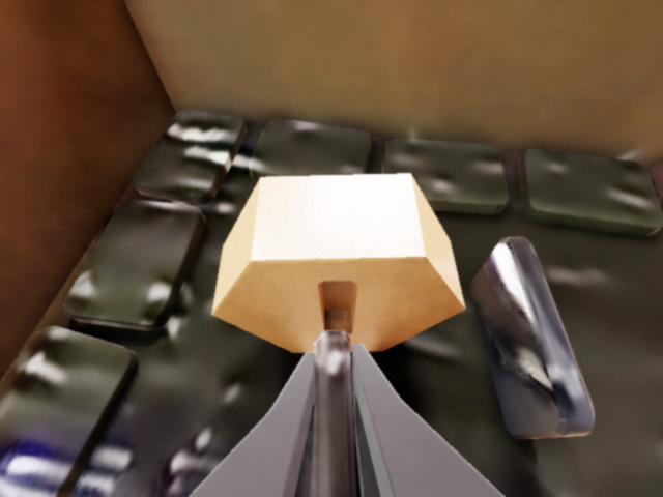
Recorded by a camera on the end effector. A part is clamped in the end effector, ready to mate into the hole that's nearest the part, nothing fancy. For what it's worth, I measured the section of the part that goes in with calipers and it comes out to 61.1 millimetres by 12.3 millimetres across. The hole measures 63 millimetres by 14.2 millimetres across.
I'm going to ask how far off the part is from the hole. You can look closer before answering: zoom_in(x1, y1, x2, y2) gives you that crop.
zoom_in(160, 197, 460, 497)
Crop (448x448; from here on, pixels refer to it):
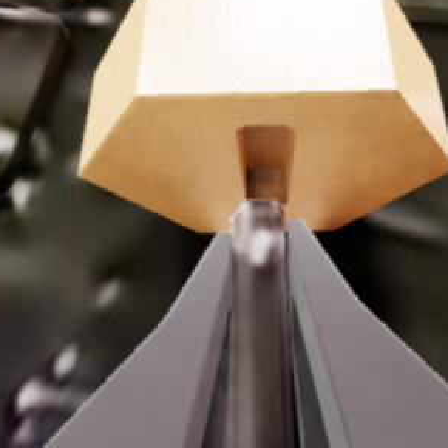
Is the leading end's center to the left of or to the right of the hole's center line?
Left
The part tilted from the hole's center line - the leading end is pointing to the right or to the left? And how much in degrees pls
0°
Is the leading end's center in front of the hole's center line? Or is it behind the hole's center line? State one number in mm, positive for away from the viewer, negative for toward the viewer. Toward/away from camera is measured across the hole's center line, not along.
-2.8
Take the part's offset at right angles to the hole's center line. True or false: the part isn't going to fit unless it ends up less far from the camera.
False
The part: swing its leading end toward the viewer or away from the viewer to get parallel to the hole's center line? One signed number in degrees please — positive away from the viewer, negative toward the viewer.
7
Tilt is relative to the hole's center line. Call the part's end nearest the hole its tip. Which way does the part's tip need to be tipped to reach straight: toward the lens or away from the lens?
Away from the lens, by 7°.
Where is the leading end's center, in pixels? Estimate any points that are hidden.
[259, 215]
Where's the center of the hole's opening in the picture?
[266, 173]
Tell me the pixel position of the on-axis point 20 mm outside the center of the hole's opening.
[268, 247]
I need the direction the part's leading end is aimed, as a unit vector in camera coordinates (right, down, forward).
[-0.02, -0.91, 0.41]
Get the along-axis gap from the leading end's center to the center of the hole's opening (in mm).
12.4 mm
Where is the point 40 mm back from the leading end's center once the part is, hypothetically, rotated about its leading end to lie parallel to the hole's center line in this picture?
[263, 393]
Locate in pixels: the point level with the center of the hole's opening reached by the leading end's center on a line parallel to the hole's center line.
[258, 170]
